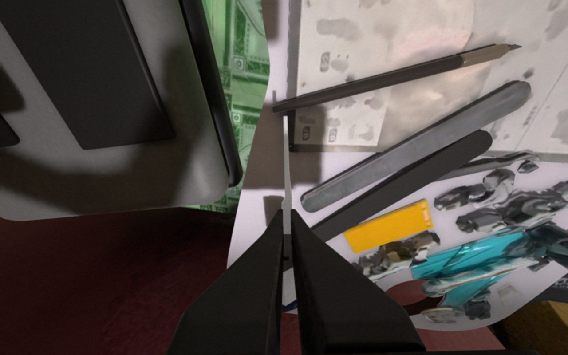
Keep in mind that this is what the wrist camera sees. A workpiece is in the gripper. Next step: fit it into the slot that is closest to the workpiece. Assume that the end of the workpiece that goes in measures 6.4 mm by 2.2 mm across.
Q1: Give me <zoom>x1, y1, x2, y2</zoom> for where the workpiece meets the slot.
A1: <zoom>230, 170, 330, 270</zoom>
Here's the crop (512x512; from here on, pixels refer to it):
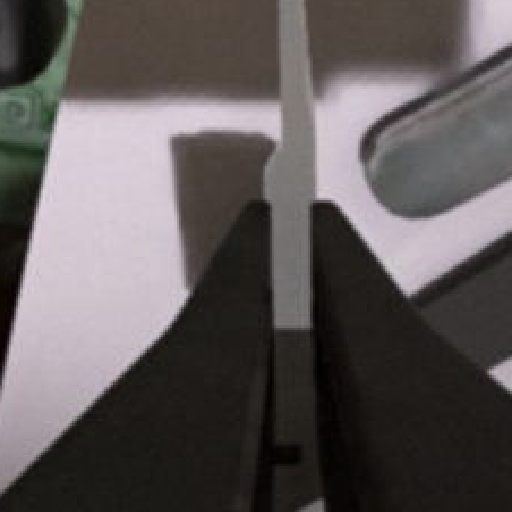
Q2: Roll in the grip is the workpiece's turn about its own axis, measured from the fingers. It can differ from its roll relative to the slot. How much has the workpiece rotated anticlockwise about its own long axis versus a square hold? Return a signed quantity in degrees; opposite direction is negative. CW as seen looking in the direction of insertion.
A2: -2
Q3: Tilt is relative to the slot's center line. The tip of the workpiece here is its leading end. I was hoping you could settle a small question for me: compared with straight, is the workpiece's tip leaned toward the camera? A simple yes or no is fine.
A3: Yes
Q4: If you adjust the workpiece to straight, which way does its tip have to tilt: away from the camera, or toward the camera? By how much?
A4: Away from the camera, 8 degrees
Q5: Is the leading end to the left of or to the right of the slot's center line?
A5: Right
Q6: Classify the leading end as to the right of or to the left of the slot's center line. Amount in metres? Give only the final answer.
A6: 0.0034 m right
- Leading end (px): (292, 326)
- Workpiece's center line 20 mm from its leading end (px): (288, 181)
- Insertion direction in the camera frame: [0.04, 0.90, 0.44]
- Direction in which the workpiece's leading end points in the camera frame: [0.03, 0.95, 0.30]
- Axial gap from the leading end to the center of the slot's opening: 0.0227 m
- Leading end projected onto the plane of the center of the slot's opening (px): (298, 453)
